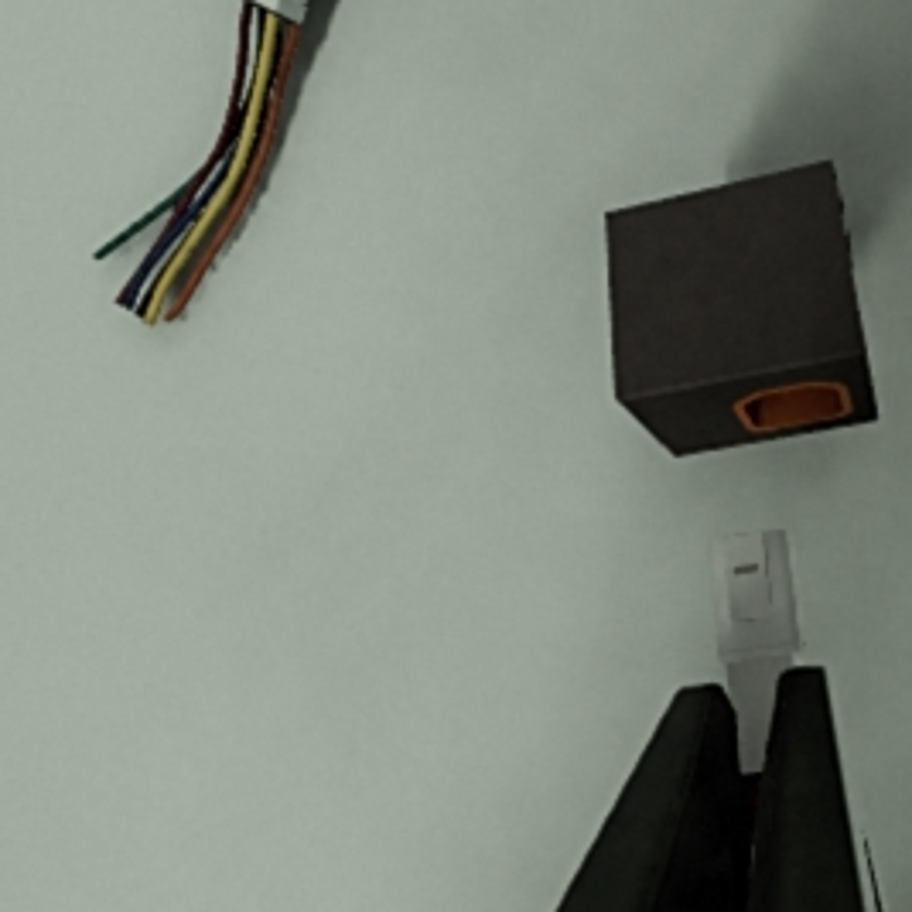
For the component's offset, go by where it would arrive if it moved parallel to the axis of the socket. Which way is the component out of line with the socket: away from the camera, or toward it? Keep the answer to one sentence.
It is out of line away from the camera.

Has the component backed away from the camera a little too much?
Yes

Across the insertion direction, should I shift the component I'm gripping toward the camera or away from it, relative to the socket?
I should shift it toward the camera.

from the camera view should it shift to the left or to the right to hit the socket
to the right
